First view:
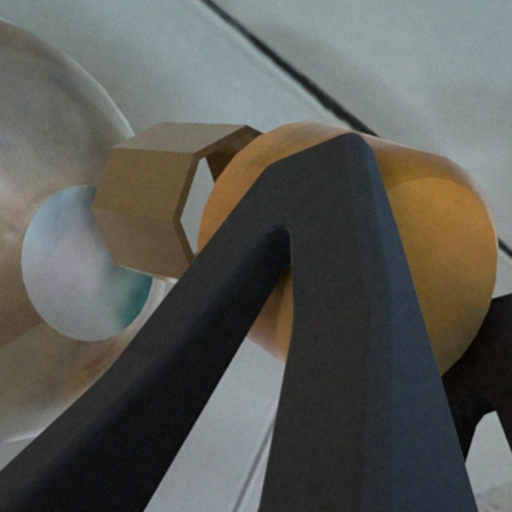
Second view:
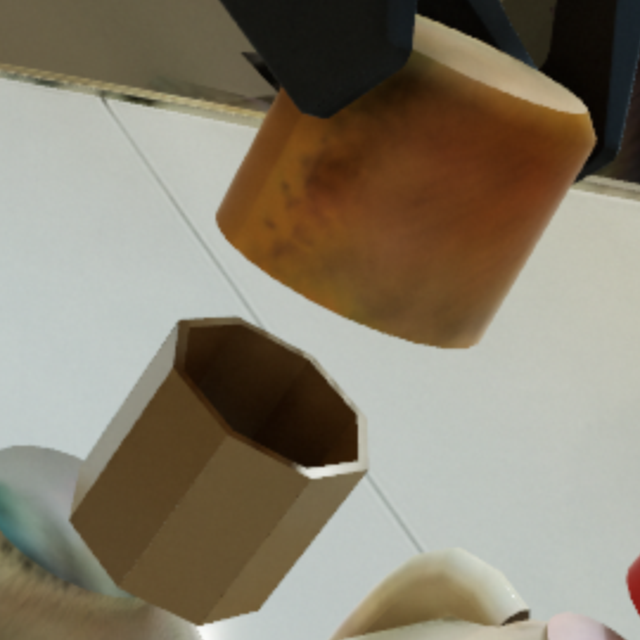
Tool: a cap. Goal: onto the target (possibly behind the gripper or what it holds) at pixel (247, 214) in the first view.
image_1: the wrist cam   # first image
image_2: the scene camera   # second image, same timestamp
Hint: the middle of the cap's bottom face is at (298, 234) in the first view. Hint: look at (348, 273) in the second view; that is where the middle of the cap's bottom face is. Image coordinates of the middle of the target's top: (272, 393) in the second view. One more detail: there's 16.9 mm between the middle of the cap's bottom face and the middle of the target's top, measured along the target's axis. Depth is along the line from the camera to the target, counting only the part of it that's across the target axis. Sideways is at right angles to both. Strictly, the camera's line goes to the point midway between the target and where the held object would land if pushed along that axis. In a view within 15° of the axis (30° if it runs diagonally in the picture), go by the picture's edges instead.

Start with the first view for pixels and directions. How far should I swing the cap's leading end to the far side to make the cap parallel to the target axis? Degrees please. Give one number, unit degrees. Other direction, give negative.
-5
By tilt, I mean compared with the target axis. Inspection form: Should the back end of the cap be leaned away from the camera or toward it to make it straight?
The back end should be leaned 5° away from the camera.
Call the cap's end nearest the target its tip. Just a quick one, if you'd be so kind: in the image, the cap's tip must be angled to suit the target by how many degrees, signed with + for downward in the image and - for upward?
+11°
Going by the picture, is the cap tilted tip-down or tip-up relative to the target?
tip-up
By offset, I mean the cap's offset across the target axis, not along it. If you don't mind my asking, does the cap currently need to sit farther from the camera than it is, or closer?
farther
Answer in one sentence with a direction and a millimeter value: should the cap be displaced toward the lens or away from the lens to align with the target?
It should be displaced 3.1 mm away from the lens.
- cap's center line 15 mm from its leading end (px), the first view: (357, 265)
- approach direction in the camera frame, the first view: [-0.68, -0.12, 0.73]
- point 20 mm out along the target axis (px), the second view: (363, 268)
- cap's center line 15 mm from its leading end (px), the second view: (405, 159)
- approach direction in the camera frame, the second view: [-0.47, 0.74, 0.48]
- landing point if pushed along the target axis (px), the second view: (273, 377)
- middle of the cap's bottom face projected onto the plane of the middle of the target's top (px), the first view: (230, 224)
